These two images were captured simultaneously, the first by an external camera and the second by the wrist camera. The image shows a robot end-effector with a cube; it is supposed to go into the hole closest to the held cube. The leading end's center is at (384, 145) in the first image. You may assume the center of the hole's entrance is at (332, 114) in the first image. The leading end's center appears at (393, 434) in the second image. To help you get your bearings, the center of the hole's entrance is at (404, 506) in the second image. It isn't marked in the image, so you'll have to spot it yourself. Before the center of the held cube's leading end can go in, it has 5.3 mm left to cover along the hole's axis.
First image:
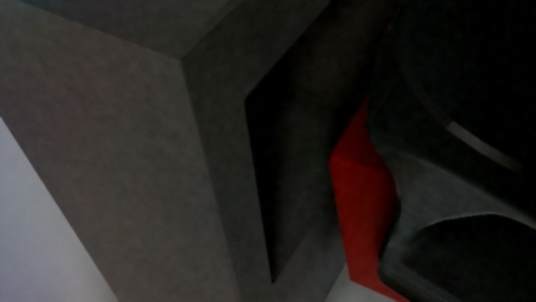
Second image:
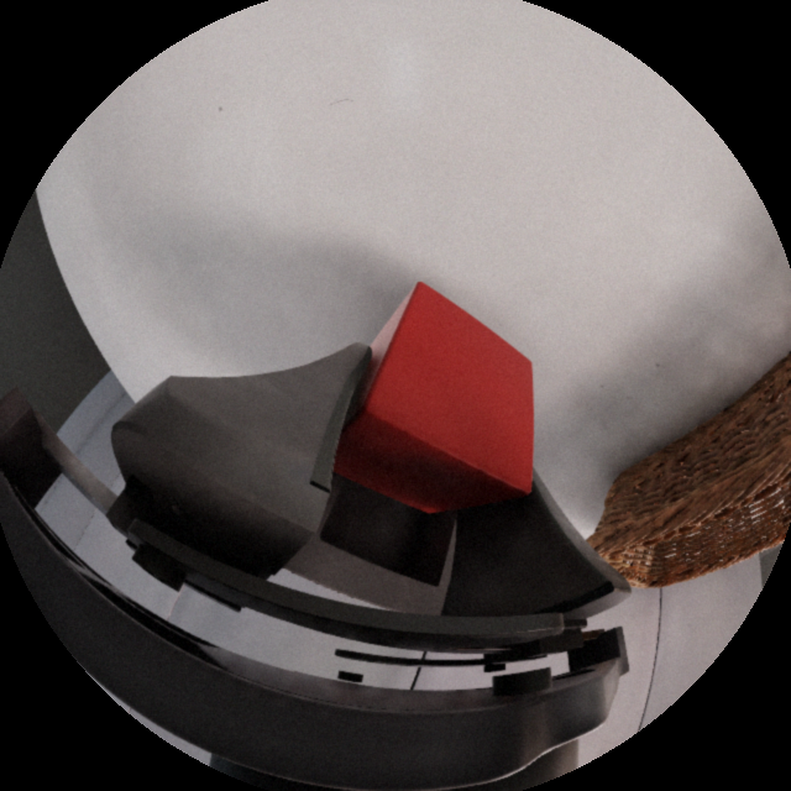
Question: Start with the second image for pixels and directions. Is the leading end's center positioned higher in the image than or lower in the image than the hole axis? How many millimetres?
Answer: Higher, 27 mm

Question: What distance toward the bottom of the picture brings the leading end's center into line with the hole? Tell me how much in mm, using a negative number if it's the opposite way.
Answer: 27
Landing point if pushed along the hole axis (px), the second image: (386, 439)
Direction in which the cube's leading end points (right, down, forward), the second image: [-0.45, 0.42, 0.79]

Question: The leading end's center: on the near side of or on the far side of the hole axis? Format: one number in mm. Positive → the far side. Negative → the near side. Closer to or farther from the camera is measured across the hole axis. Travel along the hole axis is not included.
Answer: 9
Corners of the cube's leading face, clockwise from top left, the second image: (360, 359), (452, 412), (429, 514), (311, 462)

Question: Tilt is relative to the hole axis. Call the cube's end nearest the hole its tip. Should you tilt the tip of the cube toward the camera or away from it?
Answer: toward

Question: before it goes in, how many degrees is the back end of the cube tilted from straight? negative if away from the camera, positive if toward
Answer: +4°
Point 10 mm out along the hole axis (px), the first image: (381, 132)

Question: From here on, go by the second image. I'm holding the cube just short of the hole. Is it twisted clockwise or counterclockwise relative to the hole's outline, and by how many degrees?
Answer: Counterclockwise, 4 degrees.

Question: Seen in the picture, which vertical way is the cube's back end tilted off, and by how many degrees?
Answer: Down, 3°
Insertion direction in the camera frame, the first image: [-0.85, -0.35, 0.39]
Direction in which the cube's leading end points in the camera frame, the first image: [-0.84, -0.29, 0.45]
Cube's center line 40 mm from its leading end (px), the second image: (454, 390)
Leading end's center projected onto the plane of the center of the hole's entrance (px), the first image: (364, 137)

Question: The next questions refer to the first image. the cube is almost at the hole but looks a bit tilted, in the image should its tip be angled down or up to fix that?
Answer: its tip should be angled up.

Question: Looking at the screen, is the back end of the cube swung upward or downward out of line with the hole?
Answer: upward

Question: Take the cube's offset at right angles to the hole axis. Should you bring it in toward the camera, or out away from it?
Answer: In toward the camera

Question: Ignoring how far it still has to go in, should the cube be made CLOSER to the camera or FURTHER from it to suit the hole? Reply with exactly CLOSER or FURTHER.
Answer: CLOSER
